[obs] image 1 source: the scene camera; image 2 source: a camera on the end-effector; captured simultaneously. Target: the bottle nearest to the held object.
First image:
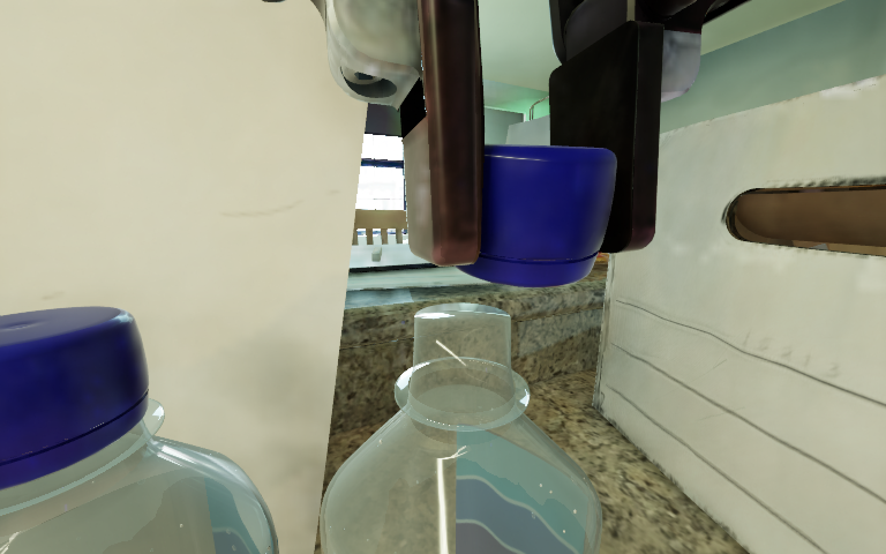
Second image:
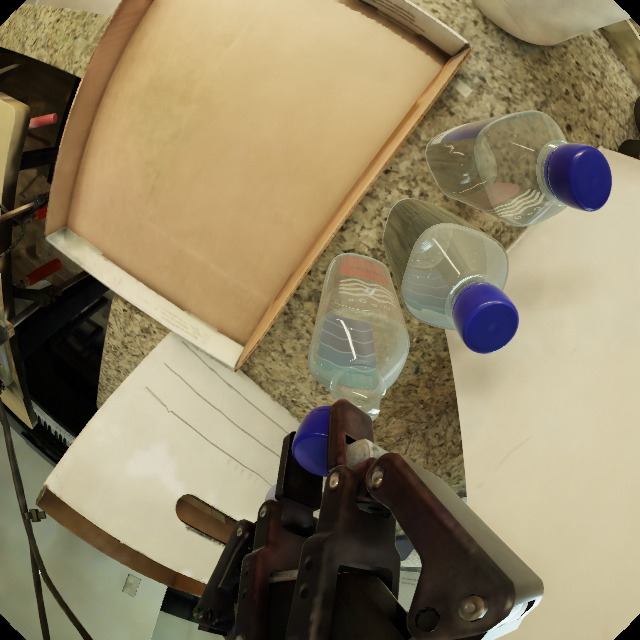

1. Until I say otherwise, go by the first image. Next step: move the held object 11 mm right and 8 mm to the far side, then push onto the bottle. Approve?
No. That move goes the wrong way. Swing the held object's tail end 3.2° left and 11.4° to the far side, pivoting on its leading end. Shift the held object 11 mm left and 8 mm to the far side. Then push it straight on.
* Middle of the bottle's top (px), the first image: [462, 315]
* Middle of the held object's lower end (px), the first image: [516, 260]
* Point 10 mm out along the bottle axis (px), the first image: [462, 273]
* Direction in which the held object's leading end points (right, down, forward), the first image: [-0.03, 0.92, 0.38]
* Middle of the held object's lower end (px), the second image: [331, 427]
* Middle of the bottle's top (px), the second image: [358, 411]
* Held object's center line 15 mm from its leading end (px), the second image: [325, 447]
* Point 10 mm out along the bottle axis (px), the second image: [358, 425]
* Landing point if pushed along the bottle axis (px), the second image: [333, 406]
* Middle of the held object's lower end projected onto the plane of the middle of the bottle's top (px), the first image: [513, 327]

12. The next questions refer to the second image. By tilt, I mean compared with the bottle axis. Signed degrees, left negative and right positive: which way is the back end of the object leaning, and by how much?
-7.0°

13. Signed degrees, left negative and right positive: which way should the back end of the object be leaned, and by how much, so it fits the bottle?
+7.0°
